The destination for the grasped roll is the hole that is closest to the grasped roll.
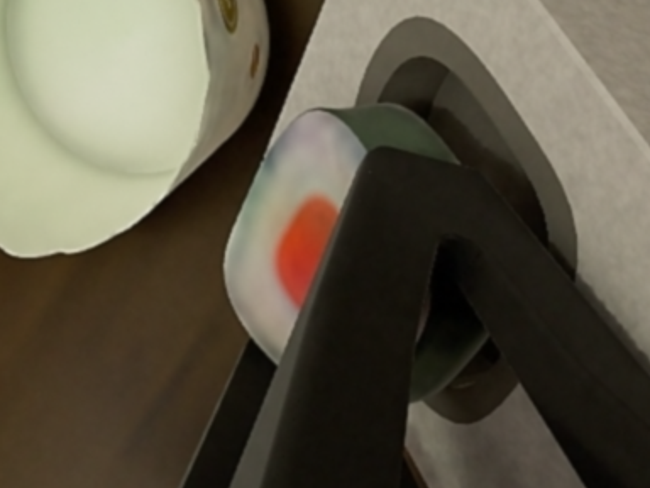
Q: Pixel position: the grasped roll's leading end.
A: [404, 254]
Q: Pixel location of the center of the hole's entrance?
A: [438, 225]
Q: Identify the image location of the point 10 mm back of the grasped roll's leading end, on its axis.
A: [343, 264]
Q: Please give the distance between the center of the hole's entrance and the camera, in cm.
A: 17.1 cm
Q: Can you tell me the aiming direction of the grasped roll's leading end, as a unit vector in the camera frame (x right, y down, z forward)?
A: [0.75, -0.12, 0.65]
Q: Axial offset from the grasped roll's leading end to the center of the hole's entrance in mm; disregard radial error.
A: 3.8 mm
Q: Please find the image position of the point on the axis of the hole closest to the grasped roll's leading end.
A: [413, 229]
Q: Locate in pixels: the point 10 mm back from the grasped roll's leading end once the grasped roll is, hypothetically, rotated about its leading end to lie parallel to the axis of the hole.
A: [335, 266]
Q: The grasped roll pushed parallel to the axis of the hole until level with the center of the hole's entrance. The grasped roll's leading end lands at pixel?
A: [428, 250]
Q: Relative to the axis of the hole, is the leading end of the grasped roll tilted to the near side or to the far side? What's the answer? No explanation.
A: far side
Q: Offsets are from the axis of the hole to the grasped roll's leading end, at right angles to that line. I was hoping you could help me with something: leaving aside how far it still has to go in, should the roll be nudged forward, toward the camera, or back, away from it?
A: forward
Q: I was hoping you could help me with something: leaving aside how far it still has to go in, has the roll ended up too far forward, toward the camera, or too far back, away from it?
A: back
